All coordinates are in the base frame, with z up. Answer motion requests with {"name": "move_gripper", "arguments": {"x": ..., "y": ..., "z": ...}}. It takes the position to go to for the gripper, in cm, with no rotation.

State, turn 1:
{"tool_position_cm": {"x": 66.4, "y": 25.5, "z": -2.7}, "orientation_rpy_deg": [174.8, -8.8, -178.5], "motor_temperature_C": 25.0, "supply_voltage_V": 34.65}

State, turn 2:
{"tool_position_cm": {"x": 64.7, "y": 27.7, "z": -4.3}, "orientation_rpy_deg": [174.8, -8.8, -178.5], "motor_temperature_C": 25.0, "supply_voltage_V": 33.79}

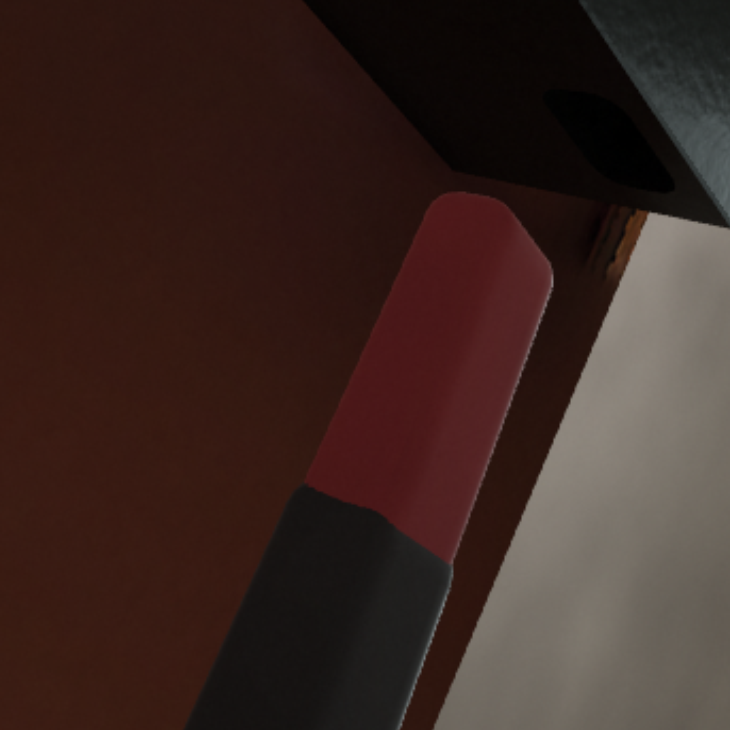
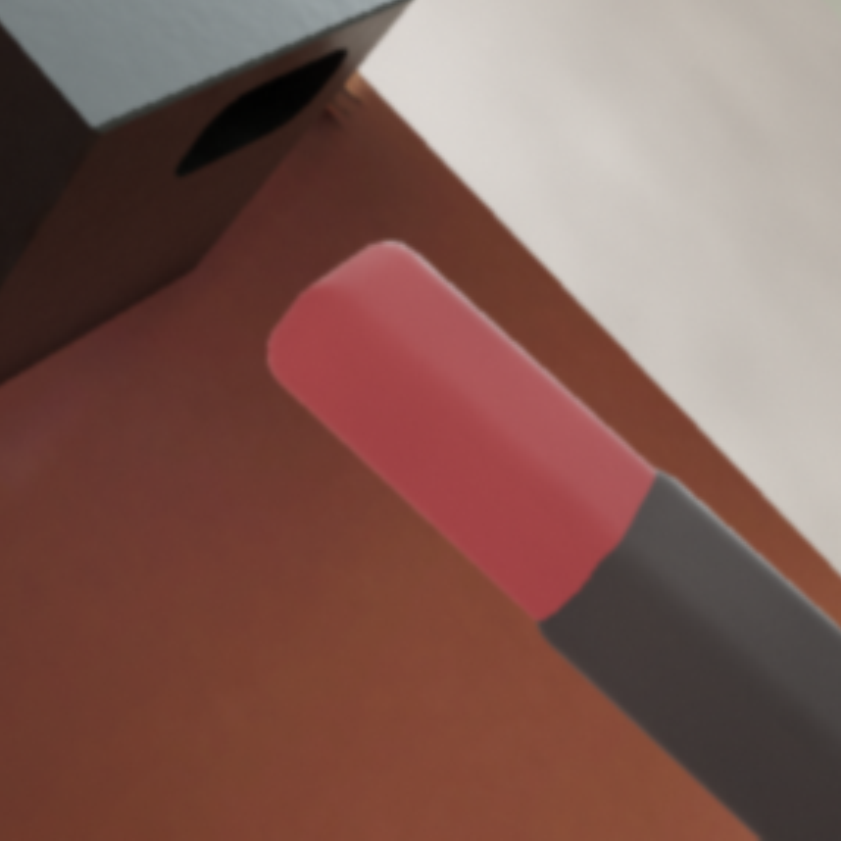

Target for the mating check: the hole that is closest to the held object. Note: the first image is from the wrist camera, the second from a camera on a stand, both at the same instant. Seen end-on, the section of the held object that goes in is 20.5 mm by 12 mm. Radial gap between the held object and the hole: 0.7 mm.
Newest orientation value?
[174.8, -8.8, -178.5]

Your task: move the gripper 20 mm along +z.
{"name": "move_gripper", "arguments": {"x": 64.7, "y": 27.7, "z": -2.3}}

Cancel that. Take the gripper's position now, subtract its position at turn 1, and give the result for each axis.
{"x": -1.7, "y": 2.2, "z": -1.6}
